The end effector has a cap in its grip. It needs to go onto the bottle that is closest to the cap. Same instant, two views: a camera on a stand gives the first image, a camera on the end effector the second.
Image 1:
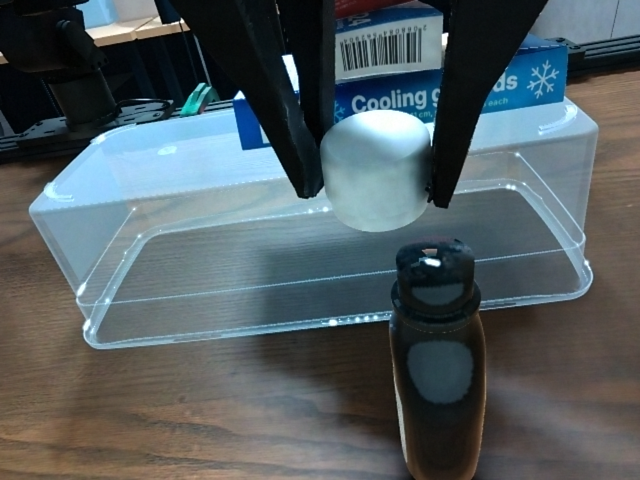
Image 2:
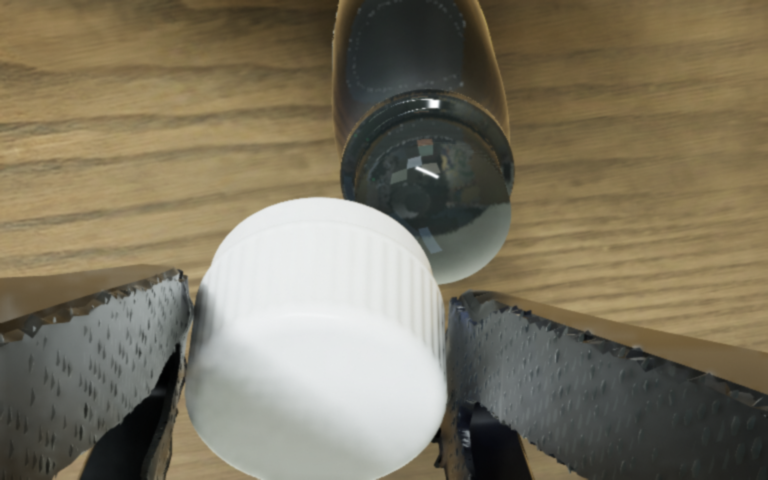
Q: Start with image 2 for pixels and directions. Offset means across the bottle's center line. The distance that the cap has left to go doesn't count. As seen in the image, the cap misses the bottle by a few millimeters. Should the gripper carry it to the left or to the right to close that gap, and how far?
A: To the right, 15.6 mm
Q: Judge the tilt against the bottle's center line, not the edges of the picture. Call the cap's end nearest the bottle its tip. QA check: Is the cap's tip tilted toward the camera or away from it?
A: The tip is tilted 8° toward the camera.
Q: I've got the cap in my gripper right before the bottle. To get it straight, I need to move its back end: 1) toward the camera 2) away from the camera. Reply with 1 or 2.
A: 1
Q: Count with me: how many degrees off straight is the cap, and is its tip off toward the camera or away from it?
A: 8 degrees, toward the camera.
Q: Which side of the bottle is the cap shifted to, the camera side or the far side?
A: The camera side, 1.3 mm.
